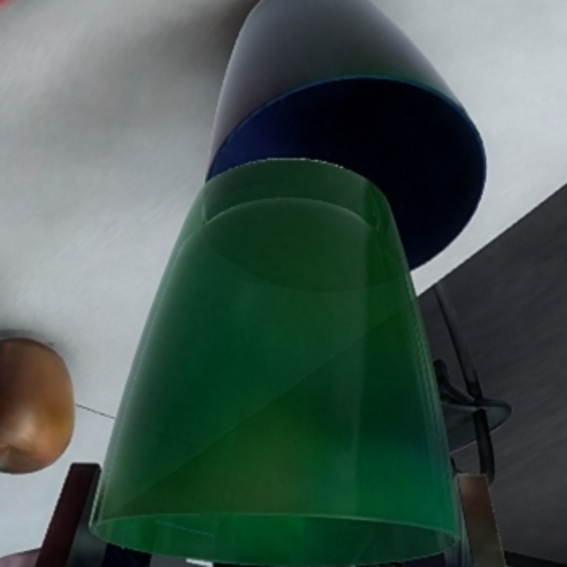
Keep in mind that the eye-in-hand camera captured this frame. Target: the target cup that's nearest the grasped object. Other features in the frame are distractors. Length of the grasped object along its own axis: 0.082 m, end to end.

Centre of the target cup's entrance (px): [348, 194]
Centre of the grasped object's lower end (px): [290, 215]
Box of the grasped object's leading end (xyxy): [190, 155, 391, 263]
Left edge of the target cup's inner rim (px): [212, 220]
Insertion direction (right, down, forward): [-0.08, -0.74, 0.67]
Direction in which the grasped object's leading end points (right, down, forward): [0.04, -0.88, 0.47]
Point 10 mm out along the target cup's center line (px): [354, 220]
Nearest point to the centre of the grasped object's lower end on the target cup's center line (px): [355, 225]
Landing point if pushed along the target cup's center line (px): [286, 184]
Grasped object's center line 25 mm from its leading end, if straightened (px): [301, 290]
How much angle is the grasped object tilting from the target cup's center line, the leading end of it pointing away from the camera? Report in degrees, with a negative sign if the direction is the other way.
-12.8
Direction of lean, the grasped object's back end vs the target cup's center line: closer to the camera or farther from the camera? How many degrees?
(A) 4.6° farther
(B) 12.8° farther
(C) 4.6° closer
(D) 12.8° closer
B
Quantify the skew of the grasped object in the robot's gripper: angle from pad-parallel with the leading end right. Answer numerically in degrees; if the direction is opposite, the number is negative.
-0.7
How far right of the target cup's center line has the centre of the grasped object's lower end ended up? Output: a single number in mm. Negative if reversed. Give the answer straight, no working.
-15.9
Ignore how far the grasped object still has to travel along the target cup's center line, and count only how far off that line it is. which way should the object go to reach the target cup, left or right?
right
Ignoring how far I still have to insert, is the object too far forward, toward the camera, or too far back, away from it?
It's too far forward.
